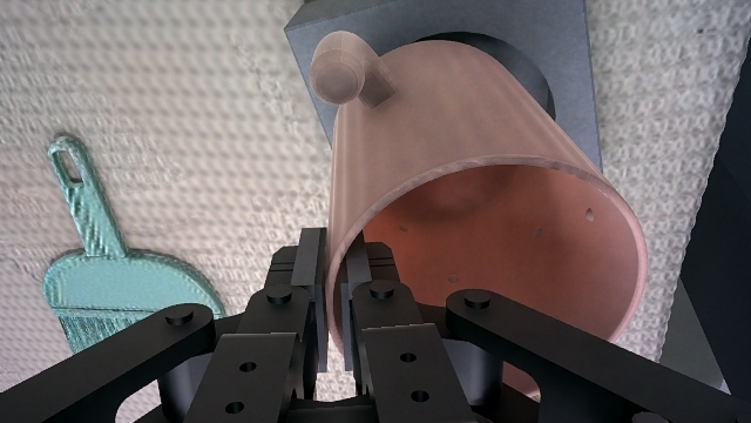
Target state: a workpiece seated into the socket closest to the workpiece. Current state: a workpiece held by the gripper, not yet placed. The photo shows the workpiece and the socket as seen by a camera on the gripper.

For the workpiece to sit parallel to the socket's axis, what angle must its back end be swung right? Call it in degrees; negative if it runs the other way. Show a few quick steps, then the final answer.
Leading end at [429, 135]
50 mm back along its center line: [452, 202]
If it were straight, that would be at [421, 211]
The difference has a component of 30.3 px right
At about 3.19 px/mm, that's 30.3 / 3.19 = 9.5 mm
Its back end leans asin(9.5 / 50) = 11° that way, so its leading end points left
So: -11
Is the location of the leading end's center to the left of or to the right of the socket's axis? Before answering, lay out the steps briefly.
Leading end at [429, 135], socket at [455, 127]
Gap along the axis ≈ 8.9 mm
Pushed straight in, it lands at [430, 124]
Its miss has a component of 24.7 px left
Scale that way ≈ 2.52 px/mm
Offset = 24.7 / 2.52 = 9.8 mm
So: Left
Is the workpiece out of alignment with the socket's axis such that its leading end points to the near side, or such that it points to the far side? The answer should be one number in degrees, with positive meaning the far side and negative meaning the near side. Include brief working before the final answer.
Leading end at [429, 135]
50 mm back along its center line: [452, 202]
If it were straight, that would be at [421, 211]
The difference has a component of 9.6 px to the near side
At about 2.58 px/mm, that's 9.6 / 2.58 = 3.7 mm
Its back end leans asin(3.7 / 50) = 4° that way, so its leading end points to the far side
So: +4
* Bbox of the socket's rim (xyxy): [359, 32, 555, 205]
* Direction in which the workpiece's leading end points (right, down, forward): [-0.06, -0.53, 0.85]
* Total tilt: 12 deg
